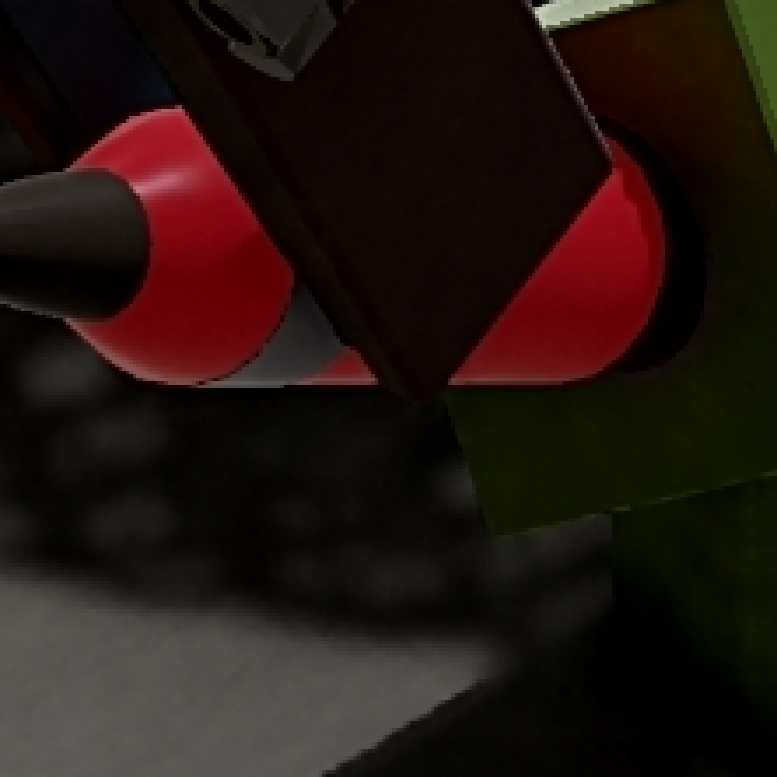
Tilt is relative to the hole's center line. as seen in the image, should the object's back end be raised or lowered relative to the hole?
it should be lowered.
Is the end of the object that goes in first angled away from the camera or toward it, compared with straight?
away
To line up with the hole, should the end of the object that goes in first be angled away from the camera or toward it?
toward
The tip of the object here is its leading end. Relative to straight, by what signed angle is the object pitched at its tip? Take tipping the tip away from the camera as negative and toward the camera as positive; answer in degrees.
-12°
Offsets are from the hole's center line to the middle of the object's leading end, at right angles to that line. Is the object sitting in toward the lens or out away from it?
in
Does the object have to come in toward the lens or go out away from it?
out
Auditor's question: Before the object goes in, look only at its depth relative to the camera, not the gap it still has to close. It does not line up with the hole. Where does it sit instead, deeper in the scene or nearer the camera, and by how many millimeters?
Nearer the camera, 1 mm
